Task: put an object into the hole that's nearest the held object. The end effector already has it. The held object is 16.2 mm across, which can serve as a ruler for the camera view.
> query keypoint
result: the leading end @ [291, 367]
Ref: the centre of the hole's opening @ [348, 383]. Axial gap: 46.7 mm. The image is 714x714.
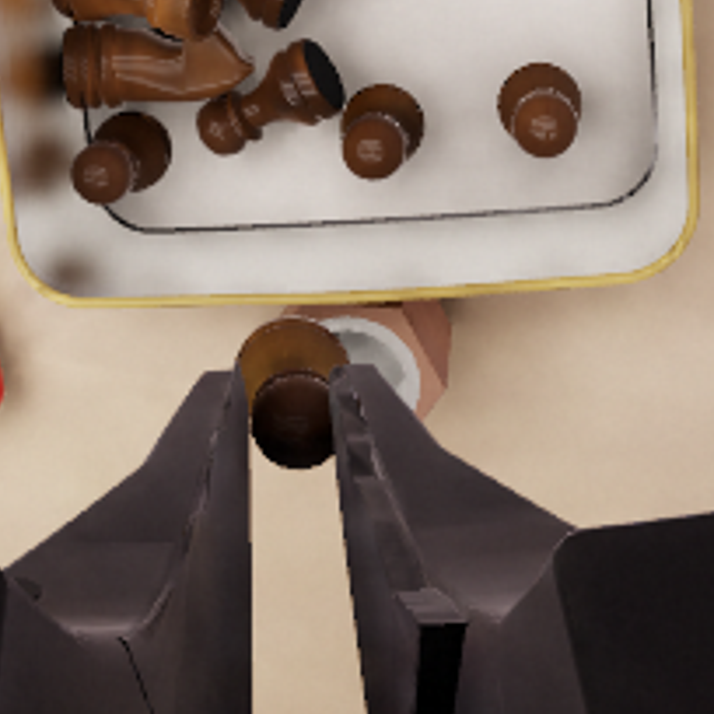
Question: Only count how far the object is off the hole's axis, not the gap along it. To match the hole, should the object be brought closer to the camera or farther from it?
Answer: Farther

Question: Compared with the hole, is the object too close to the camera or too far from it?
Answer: Too close

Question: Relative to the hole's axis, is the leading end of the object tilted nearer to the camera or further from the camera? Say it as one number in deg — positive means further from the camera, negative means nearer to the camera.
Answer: 8

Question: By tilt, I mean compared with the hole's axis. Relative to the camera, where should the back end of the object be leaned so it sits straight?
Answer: Away from the camera

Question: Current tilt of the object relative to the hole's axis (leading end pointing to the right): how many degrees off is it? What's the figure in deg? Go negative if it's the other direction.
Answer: -9

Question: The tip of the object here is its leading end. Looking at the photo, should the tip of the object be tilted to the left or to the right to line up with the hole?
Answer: To the right.

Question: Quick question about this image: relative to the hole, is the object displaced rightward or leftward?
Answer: It's displaced leftward.

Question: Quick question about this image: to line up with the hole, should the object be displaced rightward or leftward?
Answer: It should be displaced rightward.
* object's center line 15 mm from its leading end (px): [295, 401]
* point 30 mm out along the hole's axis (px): [327, 456]
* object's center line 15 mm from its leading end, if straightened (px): [273, 411]
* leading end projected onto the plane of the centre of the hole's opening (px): [331, 267]
